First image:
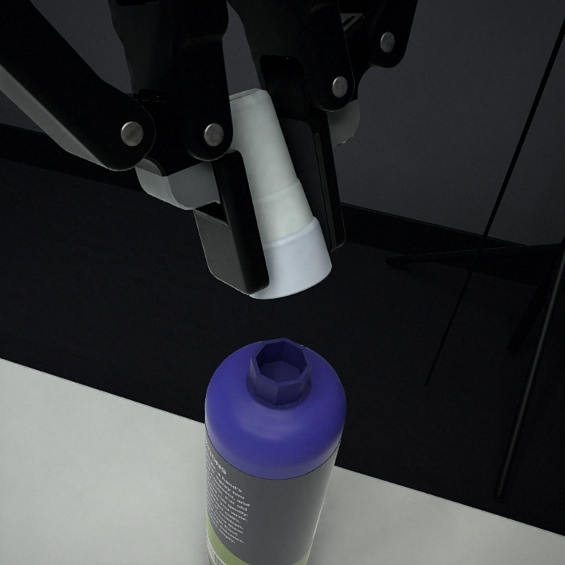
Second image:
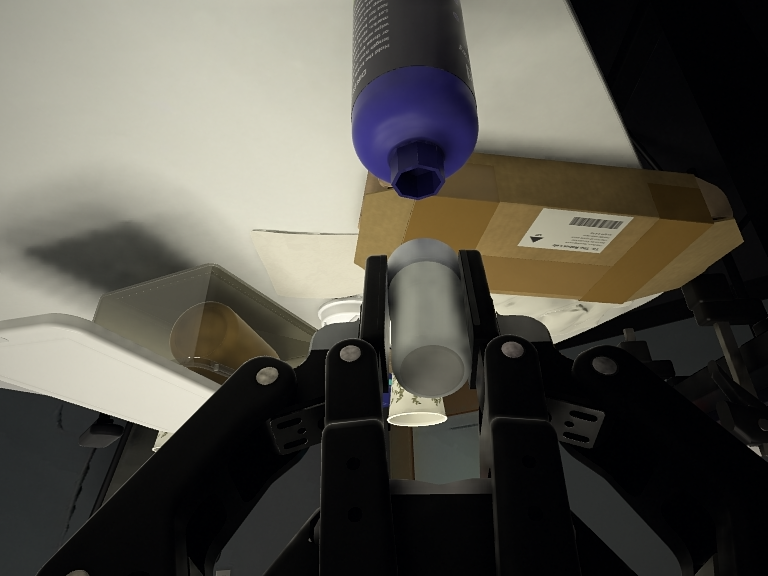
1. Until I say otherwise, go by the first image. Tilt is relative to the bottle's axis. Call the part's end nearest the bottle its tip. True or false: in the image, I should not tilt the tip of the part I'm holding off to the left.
False

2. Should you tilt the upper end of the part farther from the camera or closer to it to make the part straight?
closer

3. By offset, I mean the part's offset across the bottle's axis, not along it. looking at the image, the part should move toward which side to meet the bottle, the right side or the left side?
the right side
